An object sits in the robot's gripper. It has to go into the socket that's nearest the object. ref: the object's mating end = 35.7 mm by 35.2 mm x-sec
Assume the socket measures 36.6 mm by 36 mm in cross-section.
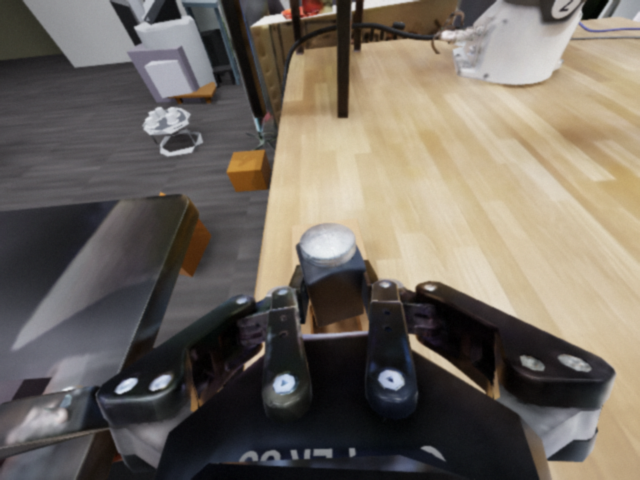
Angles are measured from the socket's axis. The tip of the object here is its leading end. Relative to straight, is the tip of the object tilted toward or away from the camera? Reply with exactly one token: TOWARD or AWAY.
TOWARD

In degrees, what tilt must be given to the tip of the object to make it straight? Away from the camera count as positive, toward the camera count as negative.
+9°

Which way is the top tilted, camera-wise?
Away from the camera.

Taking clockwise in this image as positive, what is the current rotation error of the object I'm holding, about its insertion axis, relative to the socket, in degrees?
-11°

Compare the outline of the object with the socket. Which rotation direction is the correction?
Clockwise

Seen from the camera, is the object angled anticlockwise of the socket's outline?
Yes

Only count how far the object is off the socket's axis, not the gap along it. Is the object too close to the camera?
No.

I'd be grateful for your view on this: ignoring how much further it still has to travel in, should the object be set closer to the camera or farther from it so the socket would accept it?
closer

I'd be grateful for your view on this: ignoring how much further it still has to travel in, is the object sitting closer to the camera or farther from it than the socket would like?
farther

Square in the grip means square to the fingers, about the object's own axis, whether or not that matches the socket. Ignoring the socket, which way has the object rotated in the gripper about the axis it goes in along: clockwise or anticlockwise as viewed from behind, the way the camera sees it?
anticlockwise
